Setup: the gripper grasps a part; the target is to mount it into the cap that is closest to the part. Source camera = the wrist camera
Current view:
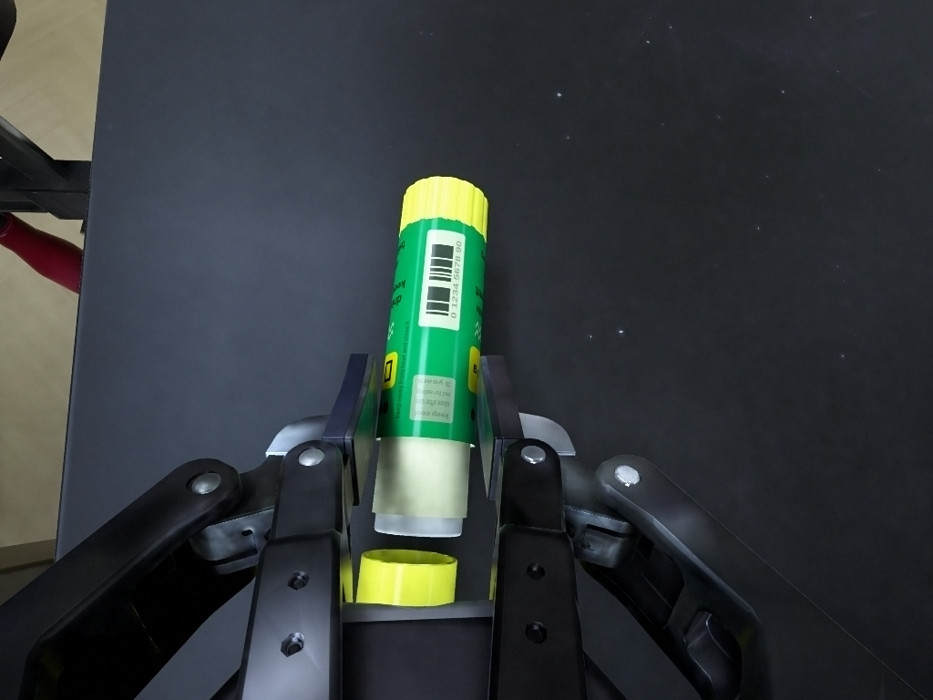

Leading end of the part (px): x=418, y=533
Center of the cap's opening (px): x=409, y=556
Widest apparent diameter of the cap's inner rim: 85 px
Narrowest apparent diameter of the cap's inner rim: 14 px
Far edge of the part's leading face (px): x=418, y=530
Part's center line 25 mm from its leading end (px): x=425, y=443

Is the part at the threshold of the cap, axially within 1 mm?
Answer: No
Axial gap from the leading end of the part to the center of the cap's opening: 9.4 mm
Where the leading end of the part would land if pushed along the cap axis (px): x=414, y=569

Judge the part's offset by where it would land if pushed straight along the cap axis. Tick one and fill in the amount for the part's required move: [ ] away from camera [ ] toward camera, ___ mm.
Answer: Away from camera, 21.6 mm

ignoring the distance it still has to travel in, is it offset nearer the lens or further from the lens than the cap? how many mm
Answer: nearer the lens, 21.6 mm

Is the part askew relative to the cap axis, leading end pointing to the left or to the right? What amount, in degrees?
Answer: Right, 0.7 degrees

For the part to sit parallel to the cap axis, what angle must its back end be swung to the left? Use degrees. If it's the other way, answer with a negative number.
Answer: -0.7

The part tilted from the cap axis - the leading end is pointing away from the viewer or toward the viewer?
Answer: Toward

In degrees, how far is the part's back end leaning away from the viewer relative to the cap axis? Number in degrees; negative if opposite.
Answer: 1.8
